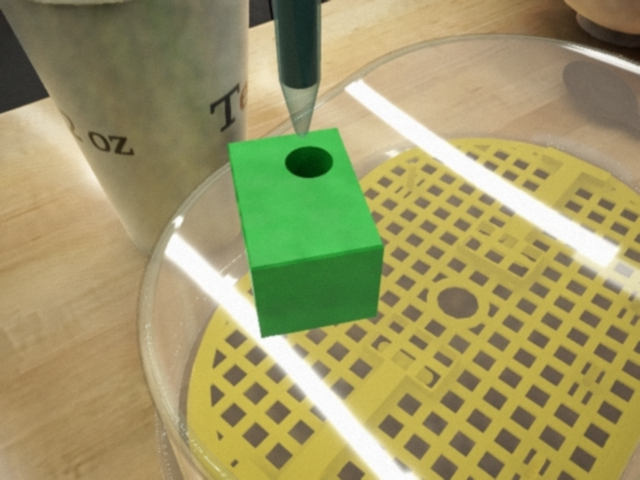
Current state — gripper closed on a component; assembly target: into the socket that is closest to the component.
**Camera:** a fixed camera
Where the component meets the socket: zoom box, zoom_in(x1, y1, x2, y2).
zoom_in(190, 0, 420, 230)
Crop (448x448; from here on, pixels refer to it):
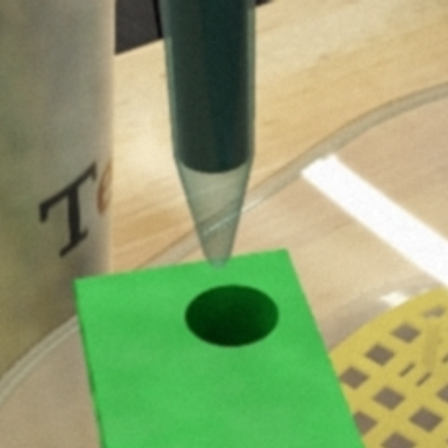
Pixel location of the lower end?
(217, 264)
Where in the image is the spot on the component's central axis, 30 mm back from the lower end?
(211, 67)
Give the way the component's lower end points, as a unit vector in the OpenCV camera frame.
[0.00, 0.67, 0.74]
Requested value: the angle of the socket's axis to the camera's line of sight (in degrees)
49 degrees
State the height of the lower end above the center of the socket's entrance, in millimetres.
6.5 mm
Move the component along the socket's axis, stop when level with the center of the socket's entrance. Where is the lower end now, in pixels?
(219, 299)
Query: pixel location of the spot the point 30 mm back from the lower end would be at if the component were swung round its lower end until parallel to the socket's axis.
(210, 68)
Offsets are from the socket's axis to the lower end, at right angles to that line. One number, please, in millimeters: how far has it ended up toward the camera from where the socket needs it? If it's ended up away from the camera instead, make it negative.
-3.6 mm
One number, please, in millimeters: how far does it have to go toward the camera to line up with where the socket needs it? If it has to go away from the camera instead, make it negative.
+3.6 mm
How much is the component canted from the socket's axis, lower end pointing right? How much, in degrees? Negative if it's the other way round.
0
